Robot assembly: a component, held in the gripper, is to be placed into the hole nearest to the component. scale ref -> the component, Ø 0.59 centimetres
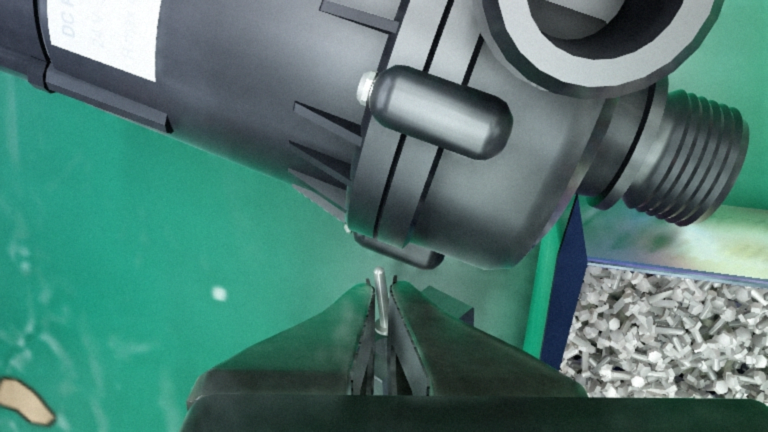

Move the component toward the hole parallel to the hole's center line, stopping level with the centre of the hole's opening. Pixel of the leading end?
(388, 342)

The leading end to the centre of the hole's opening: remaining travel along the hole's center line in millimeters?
3.8 mm

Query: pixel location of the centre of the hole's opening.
(387, 346)

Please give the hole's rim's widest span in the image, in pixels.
27 px

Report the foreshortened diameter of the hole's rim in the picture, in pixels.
19 px

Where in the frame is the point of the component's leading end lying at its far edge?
(386, 322)

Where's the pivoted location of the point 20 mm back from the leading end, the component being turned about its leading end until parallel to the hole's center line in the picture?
(383, 264)

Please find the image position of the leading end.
(387, 330)

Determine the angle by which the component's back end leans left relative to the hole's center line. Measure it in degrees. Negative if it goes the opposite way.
3.5

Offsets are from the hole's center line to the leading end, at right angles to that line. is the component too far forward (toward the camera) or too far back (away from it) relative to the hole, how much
too far back, 1.6 mm

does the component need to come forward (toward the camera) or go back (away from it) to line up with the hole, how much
forward, 1.6 mm

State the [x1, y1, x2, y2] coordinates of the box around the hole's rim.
[373, 337, 400, 356]

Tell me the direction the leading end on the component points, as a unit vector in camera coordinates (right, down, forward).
[0.11, 0.84, 0.53]

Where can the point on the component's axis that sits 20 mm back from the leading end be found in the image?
(378, 266)

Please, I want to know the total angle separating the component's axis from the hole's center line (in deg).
3.7 degrees
